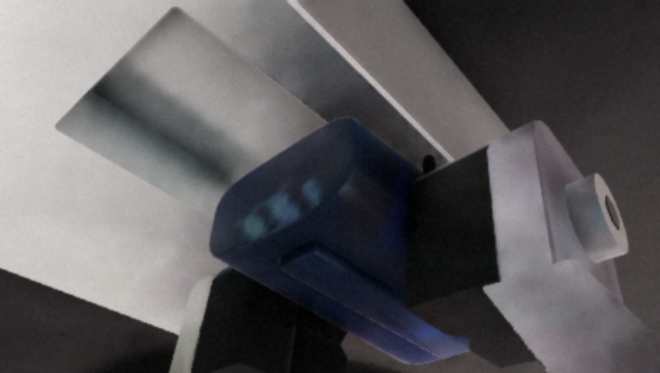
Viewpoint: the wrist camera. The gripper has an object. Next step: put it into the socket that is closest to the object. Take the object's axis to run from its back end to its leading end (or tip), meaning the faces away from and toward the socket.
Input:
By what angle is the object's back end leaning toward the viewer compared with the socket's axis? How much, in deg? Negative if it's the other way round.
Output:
-1
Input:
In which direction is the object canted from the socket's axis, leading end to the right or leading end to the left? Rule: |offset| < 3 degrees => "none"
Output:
none
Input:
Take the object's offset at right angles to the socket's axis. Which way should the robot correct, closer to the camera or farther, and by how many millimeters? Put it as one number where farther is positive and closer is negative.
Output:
-5.0 mm
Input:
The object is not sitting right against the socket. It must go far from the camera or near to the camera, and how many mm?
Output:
Near to the camera, by 5.0 mm.
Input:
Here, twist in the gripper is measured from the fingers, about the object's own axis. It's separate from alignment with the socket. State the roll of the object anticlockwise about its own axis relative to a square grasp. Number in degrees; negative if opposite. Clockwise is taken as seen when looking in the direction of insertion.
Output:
0
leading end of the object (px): (389, 221)
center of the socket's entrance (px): (258, 171)
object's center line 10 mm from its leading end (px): (388, 286)
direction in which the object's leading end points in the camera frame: [0.00, -0.85, 0.53]
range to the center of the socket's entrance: 7.2 cm
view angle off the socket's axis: 49 degrees
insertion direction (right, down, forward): [-0.01, -0.83, 0.55]
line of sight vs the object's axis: 55 degrees
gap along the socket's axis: 2.5 mm
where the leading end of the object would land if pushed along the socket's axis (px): (388, 207)
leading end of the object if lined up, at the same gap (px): (255, 186)
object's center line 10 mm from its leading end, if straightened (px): (389, 285)
